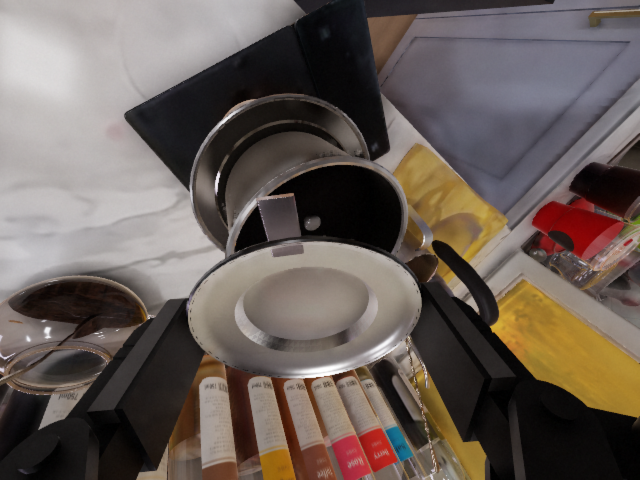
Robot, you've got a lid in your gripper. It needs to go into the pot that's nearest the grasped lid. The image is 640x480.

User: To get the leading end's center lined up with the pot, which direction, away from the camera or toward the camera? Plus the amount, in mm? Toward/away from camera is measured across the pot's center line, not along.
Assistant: 0.6 mm toward

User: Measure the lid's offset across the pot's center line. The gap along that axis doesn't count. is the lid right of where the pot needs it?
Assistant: no

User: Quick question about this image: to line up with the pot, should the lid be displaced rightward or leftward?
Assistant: It should be displaced rightward.

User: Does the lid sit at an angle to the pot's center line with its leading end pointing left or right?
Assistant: right

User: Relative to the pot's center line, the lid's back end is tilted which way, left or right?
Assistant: left
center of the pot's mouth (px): [327, 252]
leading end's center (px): [306, 302]
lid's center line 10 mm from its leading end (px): [308, 328]
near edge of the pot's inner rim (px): [293, 178]
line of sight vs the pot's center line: 46°
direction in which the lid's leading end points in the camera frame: [-0.08, -0.64, 0.77]
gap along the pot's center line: 15.5 mm
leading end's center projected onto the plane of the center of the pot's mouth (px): [293, 272]
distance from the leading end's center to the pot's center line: 15.1 mm
